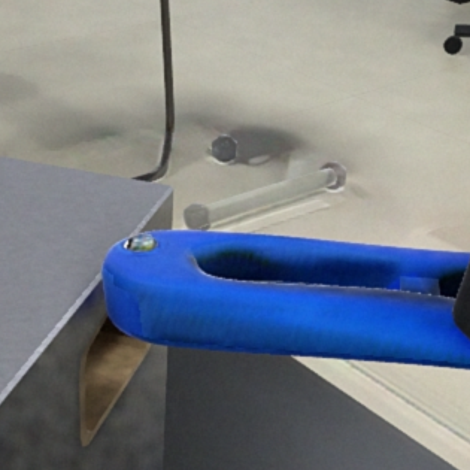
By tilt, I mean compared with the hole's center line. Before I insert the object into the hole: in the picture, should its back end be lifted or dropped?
Dropped

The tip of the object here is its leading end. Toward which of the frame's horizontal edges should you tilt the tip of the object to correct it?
Toward the top edge

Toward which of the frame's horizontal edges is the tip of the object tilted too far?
Toward the bottom edge

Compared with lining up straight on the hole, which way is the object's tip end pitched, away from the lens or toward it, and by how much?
Away from the lens, 3°

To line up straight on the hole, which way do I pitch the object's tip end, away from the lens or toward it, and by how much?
Toward the lens, 3°

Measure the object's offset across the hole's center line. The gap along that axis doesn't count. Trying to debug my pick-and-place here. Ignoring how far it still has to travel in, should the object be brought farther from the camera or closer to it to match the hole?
Farther

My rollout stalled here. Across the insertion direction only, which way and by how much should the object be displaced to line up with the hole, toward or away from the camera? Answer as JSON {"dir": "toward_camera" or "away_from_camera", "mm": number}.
{"dir": "away_from_camera", "mm": 13.2}

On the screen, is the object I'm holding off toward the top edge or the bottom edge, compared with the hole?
top

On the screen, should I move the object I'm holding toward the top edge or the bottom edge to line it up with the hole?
bottom

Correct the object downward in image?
Yes
